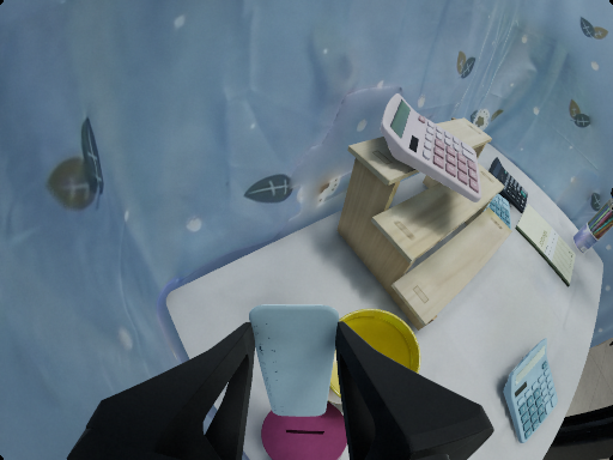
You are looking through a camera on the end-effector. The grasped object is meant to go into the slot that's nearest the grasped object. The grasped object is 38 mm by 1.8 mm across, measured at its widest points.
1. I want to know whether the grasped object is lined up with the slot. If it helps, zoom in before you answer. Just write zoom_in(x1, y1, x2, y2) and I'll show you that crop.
zoom_in(200, 230, 430, 460)
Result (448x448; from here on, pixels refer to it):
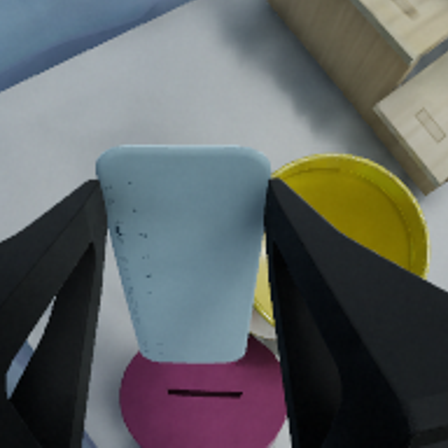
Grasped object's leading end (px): (193, 362)
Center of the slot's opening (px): (204, 393)
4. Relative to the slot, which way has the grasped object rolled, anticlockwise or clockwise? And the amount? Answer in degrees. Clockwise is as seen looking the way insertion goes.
Anticlockwise, 4 degrees
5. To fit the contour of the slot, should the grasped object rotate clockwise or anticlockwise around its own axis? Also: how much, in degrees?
Clockwise, 4 degrees
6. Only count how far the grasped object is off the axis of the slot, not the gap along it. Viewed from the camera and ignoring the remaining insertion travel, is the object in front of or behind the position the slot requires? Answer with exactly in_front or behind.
in_front
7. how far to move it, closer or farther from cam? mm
farther, 13.4 mm
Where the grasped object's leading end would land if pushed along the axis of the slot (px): (200, 416)
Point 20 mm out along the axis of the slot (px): (203, 383)
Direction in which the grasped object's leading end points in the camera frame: [0.00, 0.88, 0.48]
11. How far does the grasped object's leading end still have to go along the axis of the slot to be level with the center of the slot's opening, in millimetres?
Hard to tell from this far: about 71 to 102 mm. A closer look would help.
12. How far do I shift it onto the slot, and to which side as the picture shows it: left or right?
3.4 mm to the right
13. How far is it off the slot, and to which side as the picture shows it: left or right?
3.4 mm to the left
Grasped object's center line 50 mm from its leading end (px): (189, 306)
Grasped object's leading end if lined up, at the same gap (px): (198, 331)
